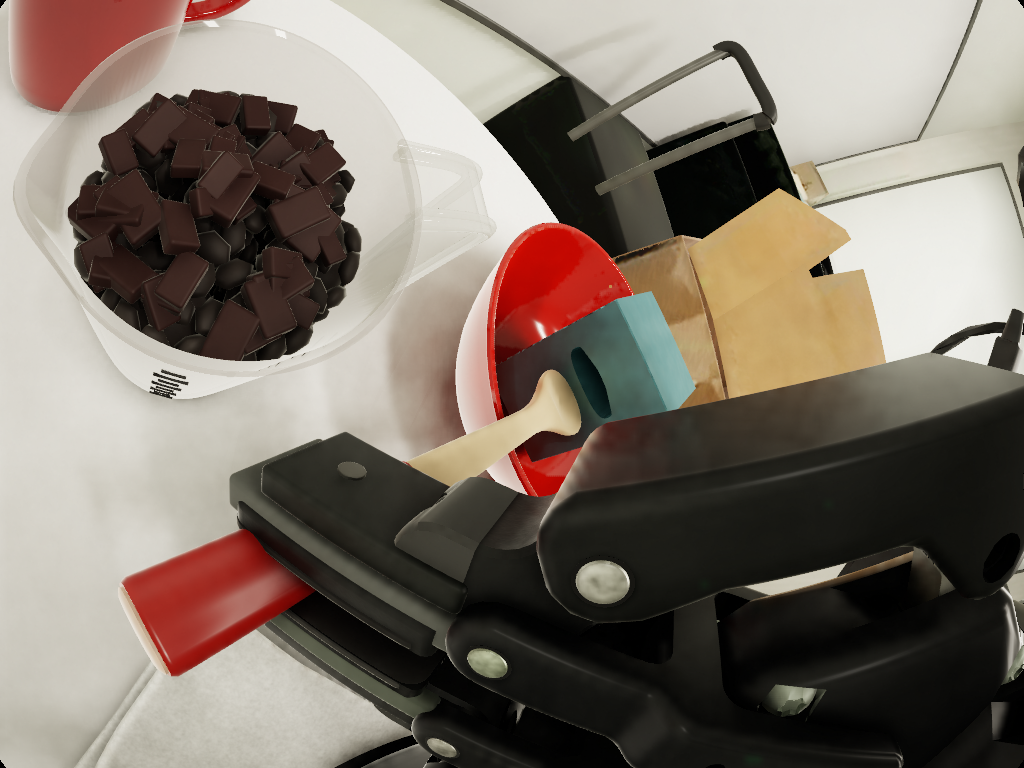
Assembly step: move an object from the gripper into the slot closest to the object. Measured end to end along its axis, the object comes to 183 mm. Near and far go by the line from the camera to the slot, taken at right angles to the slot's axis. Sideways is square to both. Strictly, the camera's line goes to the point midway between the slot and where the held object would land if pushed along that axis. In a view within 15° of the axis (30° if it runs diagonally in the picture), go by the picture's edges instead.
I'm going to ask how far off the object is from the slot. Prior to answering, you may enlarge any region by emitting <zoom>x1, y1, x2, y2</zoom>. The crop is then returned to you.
<zoom>380, 290, 660, 570</zoom>
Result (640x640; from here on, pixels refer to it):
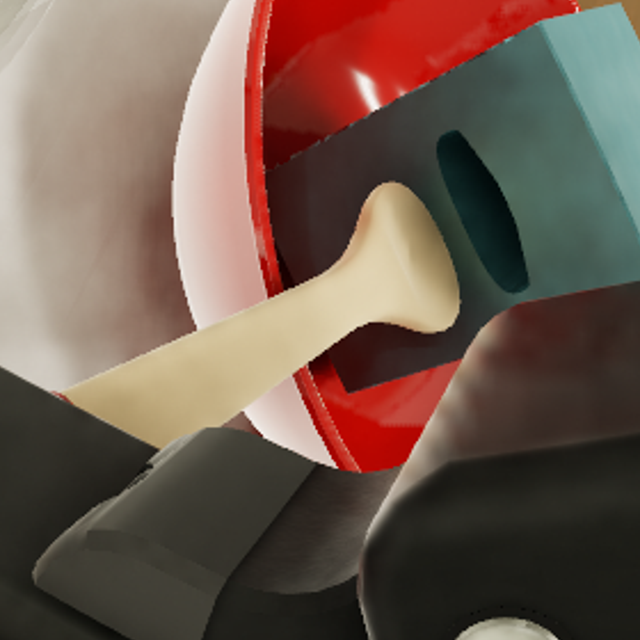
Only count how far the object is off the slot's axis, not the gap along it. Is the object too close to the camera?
No.
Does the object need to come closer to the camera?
Yes.
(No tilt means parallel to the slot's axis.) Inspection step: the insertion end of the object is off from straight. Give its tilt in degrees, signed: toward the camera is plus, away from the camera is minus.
-14°
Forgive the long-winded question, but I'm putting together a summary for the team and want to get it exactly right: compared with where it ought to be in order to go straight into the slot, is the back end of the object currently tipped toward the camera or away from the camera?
Toward
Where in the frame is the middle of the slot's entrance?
[484, 212]
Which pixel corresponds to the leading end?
[437, 242]
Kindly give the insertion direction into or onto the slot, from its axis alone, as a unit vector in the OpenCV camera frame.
[0.59, -0.26, 0.76]
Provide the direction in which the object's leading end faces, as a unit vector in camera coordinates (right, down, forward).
[0.42, -0.15, 0.90]
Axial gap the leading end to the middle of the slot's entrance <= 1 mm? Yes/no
yes
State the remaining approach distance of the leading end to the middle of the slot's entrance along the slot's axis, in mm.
0 mm
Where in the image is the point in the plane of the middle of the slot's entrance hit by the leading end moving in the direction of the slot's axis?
[438, 242]
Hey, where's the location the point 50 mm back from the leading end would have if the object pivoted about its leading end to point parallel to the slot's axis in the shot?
[286, 328]
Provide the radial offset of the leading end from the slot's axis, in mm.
13 mm
